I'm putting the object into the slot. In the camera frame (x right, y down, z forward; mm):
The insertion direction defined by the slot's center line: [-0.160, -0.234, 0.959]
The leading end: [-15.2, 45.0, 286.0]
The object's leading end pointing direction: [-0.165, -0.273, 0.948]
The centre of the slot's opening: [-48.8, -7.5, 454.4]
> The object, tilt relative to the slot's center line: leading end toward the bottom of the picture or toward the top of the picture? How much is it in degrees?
2° up

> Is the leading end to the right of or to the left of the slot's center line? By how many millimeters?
5.0 mm right

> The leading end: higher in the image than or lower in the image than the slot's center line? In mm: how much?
11.2 mm lower

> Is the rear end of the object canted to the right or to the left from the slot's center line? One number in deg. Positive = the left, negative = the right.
0
